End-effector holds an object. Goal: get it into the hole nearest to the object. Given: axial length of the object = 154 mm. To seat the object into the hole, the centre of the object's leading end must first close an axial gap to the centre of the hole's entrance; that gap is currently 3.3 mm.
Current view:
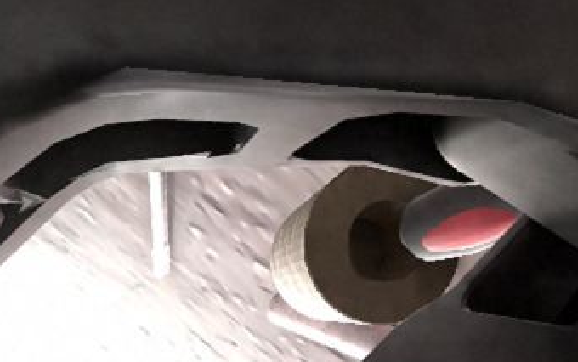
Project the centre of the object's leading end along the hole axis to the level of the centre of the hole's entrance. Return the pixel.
(409, 234)
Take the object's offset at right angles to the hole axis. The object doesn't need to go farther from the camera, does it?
No, it doesn't.
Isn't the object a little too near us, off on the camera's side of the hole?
No
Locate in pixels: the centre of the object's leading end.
(414, 233)
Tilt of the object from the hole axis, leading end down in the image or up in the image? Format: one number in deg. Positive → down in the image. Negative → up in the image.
1
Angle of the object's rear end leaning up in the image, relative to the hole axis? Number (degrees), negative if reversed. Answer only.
1
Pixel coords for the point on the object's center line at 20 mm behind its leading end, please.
(458, 217)
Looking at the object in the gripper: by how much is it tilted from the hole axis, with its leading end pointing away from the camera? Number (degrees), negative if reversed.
-13
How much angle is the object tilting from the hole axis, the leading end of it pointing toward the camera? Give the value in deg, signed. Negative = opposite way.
13
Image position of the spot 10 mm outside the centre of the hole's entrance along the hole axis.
(401, 236)
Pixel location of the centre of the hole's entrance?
(388, 240)
